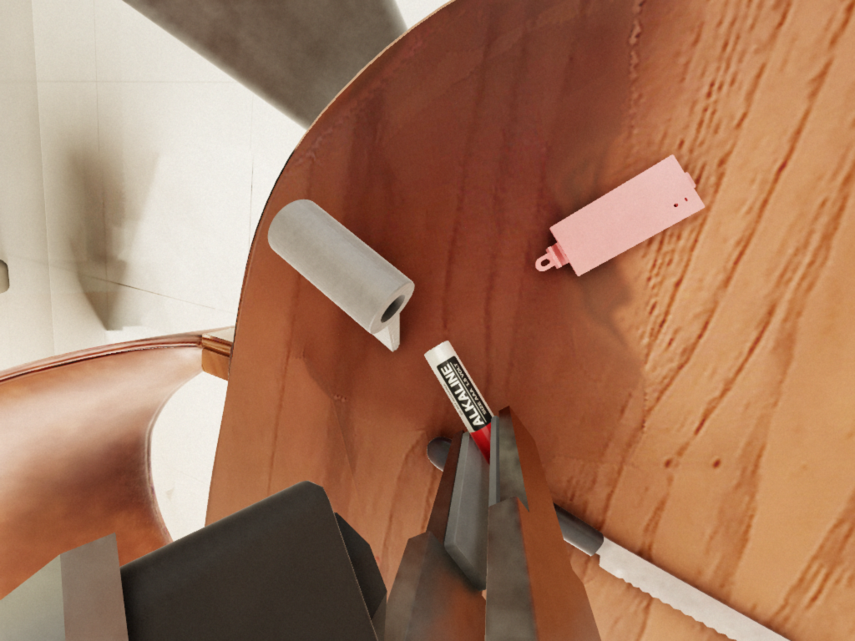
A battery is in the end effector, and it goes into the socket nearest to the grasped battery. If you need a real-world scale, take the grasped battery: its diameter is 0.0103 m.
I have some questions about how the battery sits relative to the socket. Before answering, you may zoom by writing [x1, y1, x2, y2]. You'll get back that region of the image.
[380, 260, 590, 470]
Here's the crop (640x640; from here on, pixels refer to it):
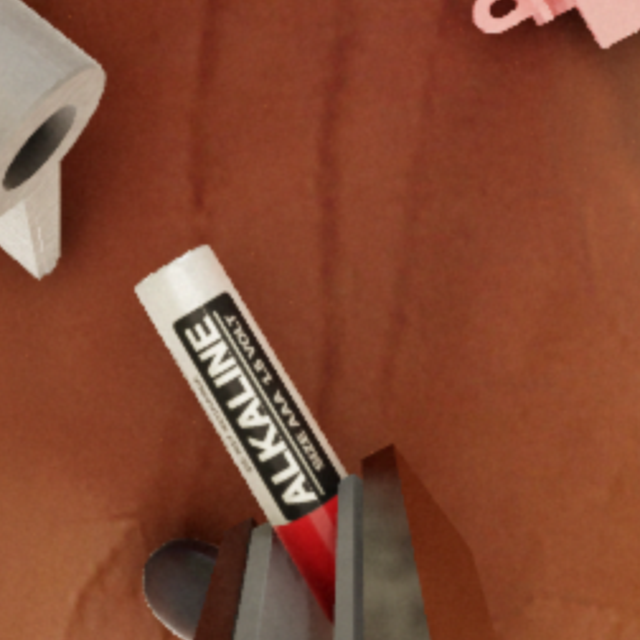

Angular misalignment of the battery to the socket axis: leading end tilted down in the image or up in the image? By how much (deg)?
19° up

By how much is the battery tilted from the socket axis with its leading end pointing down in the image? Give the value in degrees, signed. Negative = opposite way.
-19
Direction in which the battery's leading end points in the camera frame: [-0.51, -0.85, 0.15]
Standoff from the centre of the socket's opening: 21 mm
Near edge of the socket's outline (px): (28, 137)
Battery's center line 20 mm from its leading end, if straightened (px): (302, 375)
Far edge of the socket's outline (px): (50, 156)
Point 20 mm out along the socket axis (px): (169, 255)

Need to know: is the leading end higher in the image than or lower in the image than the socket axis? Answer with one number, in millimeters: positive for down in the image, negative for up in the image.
1

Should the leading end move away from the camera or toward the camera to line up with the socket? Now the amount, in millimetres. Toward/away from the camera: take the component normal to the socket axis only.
3 mm toward

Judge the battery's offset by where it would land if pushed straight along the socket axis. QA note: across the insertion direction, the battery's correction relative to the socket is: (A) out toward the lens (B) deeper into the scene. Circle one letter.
A
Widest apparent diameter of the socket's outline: 110 px
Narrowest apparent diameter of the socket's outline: 29 px
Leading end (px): (169, 264)
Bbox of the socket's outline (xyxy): [2, 104, 76, 190]
